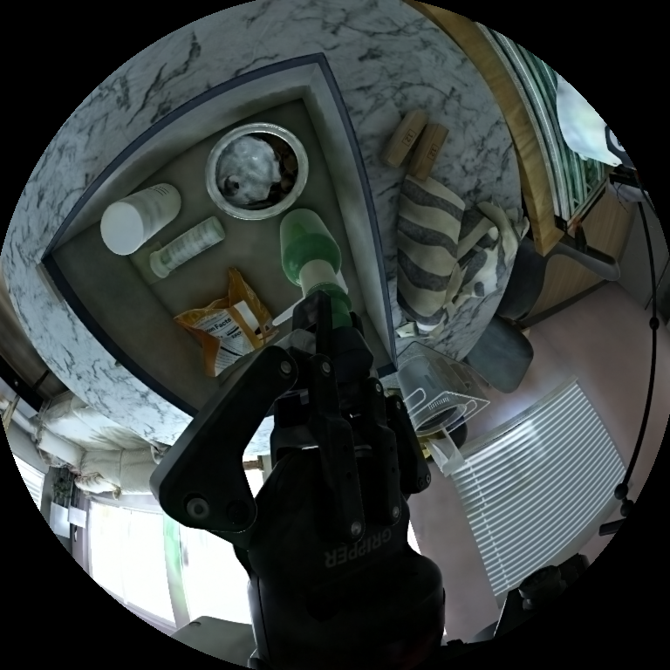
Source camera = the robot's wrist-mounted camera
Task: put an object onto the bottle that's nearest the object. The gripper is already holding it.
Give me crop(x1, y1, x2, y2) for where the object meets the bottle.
crop(280, 290, 390, 400)
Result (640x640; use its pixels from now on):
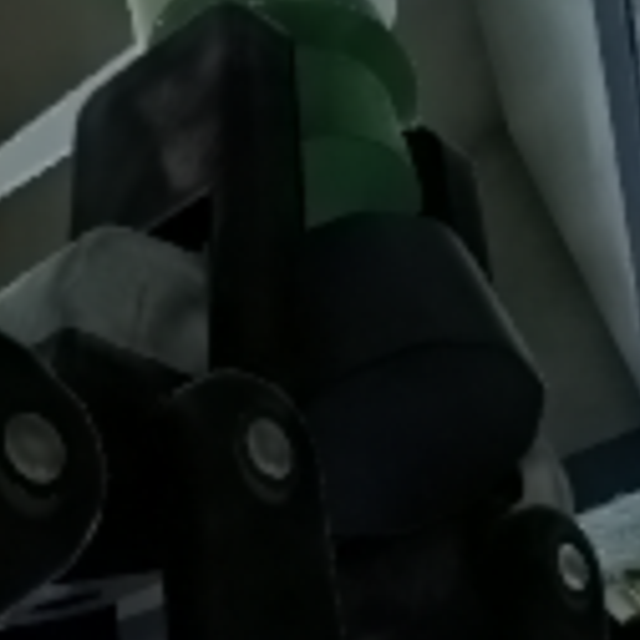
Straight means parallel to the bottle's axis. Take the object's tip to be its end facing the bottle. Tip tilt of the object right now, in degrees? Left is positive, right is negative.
+4°
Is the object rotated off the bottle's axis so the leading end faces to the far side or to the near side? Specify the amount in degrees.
0 degrees
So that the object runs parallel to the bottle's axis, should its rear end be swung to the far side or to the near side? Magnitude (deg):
0 degrees
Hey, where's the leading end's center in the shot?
(348, 314)
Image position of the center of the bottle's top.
(316, 222)
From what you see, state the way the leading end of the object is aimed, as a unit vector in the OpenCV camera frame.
[-0.28, -0.65, 0.71]
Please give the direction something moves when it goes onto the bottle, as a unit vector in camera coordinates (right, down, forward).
[-0.22, -0.67, 0.71]
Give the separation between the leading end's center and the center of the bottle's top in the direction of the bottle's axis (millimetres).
14.1 mm
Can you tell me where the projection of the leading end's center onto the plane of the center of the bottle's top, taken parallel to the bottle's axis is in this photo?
(311, 204)
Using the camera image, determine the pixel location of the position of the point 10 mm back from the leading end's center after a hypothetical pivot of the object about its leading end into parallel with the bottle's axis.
(378, 405)
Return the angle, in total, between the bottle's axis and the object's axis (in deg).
4 degrees
